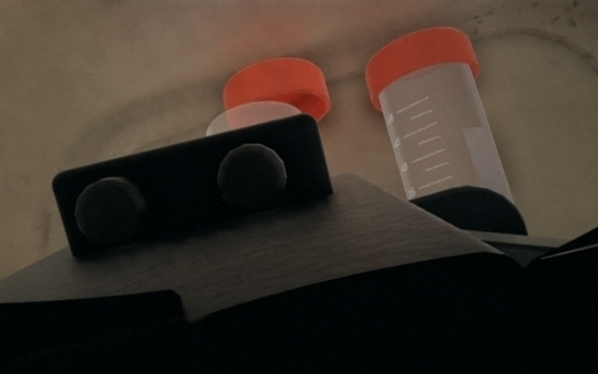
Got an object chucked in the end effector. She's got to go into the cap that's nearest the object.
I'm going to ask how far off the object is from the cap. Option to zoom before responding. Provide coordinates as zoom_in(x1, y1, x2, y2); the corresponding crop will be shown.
zoom_in(80, 0, 380, 300)
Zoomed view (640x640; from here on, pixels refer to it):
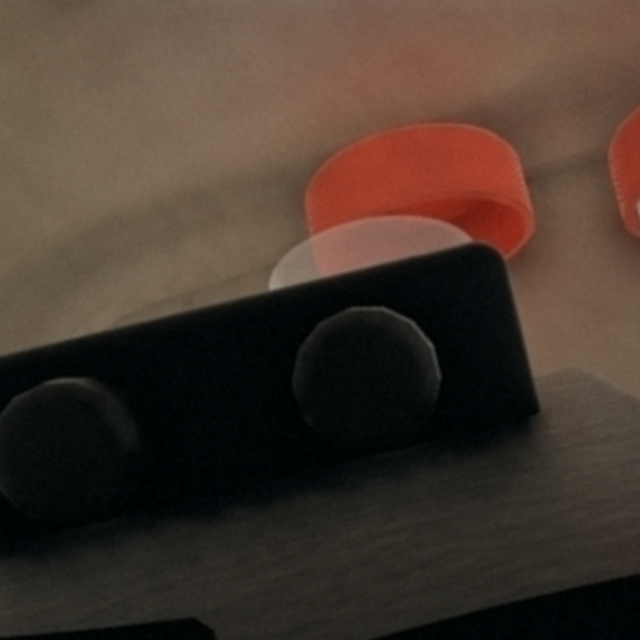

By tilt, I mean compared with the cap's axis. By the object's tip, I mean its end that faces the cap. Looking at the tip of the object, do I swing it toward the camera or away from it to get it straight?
Toward

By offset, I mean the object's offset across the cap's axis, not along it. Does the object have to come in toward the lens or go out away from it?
out

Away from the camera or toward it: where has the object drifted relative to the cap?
Toward it

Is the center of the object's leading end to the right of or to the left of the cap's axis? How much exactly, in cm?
left, 0.83 cm

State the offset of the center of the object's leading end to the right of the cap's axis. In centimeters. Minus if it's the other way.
-0.83
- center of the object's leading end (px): (375, 276)
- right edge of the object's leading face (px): (478, 255)
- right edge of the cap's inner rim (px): (526, 227)
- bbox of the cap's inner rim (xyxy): [325, 197, 525, 290]
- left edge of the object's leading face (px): (272, 298)
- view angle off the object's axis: 60°
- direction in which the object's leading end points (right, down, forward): [-0.21, -0.90, 0.38]
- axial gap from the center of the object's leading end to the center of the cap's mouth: 0.88 cm
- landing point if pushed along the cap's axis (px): (364, 221)
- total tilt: 7°
